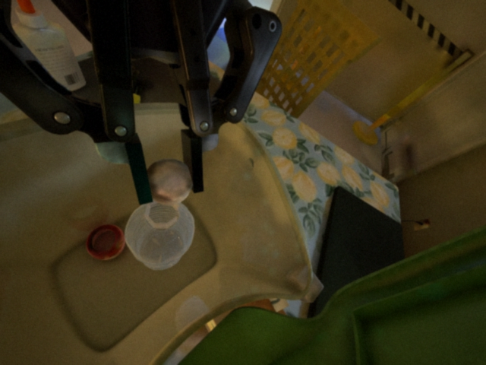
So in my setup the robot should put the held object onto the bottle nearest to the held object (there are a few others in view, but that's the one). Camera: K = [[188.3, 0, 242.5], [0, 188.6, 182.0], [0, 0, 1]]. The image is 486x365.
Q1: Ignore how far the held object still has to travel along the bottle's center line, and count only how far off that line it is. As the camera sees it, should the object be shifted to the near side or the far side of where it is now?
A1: the near side
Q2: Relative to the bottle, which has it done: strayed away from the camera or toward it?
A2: away
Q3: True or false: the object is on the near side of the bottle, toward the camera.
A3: False
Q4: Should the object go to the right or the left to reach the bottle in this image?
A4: The left
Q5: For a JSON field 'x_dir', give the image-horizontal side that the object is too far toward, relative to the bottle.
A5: right
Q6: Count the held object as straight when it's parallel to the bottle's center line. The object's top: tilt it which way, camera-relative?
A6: Away from the camera.
